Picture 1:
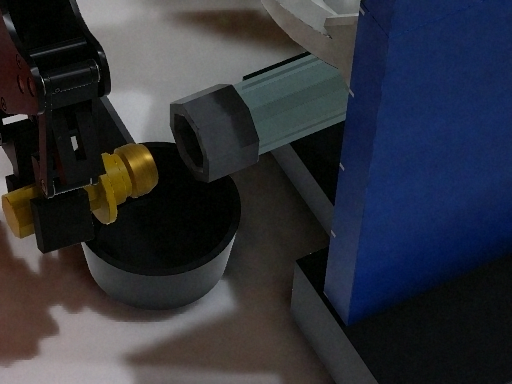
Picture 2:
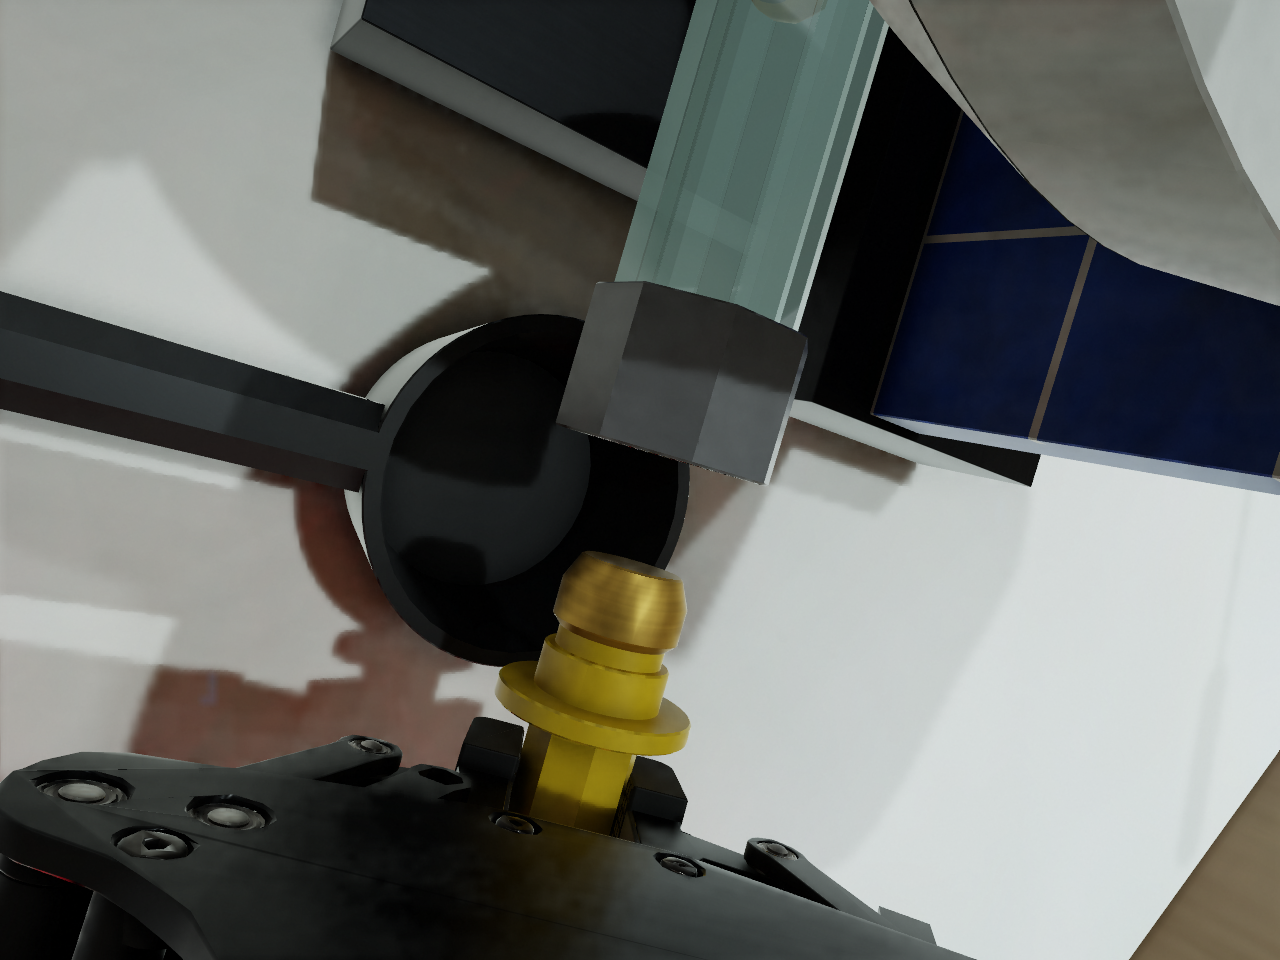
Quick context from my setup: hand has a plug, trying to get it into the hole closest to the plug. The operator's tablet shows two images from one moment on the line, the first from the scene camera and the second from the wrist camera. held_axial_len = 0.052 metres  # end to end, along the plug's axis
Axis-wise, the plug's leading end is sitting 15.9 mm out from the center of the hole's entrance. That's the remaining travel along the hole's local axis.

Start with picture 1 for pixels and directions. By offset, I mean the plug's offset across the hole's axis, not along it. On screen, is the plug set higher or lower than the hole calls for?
lower

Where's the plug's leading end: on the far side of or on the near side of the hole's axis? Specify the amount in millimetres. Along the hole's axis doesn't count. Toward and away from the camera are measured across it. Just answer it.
0.5 mm to the far side

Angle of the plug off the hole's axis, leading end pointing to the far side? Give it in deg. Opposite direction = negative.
1

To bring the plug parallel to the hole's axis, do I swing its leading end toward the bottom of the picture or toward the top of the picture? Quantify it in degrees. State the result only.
1° up
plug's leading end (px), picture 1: x=149, y=164
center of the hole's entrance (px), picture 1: x=188, y=143
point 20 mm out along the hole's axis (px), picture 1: x=136, y=163
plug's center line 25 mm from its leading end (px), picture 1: x=83, y=189
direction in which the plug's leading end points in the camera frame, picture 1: [0.87, -0.35, 0.34]
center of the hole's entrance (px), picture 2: x=663, y=456
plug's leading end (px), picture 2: x=632, y=565
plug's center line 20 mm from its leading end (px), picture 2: x=594, y=701
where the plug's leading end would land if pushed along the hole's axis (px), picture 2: x=664, y=456
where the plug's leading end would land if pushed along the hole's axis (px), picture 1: x=190, y=147

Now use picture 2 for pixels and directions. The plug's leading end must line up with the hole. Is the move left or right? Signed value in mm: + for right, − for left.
-0.2

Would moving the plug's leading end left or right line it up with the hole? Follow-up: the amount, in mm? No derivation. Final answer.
0.2 mm left
